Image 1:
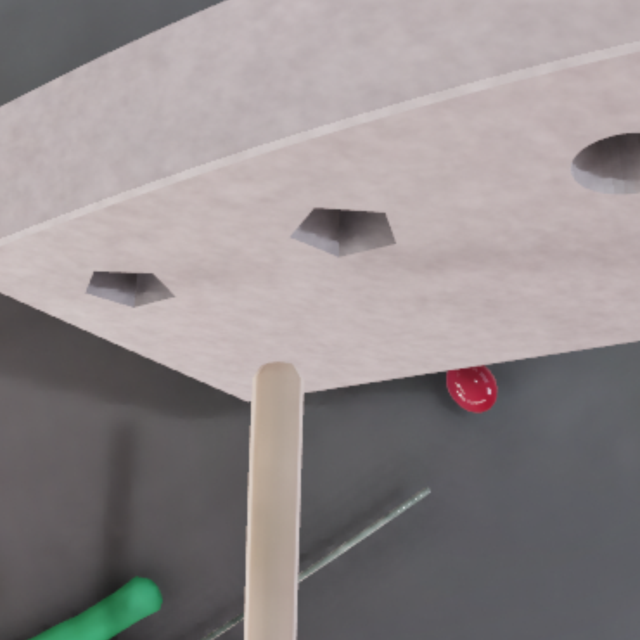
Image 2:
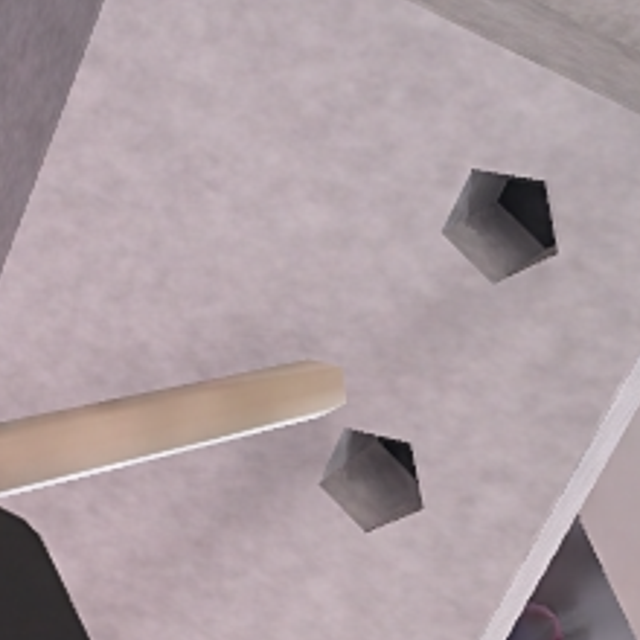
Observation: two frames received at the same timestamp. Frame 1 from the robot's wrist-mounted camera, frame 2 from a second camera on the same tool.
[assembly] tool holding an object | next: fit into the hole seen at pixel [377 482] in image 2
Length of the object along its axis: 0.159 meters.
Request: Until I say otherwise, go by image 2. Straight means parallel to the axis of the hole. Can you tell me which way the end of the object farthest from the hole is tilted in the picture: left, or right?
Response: Left
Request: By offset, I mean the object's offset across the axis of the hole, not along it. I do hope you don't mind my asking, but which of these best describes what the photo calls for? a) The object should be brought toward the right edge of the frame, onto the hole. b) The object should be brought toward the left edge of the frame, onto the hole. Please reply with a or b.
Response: a
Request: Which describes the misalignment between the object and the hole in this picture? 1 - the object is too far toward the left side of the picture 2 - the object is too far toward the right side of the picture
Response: 1
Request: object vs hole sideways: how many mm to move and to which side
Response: 1.3 mm, right
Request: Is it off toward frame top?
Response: Yes
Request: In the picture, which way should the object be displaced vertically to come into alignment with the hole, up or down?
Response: Down
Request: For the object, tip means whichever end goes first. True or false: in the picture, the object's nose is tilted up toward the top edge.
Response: False
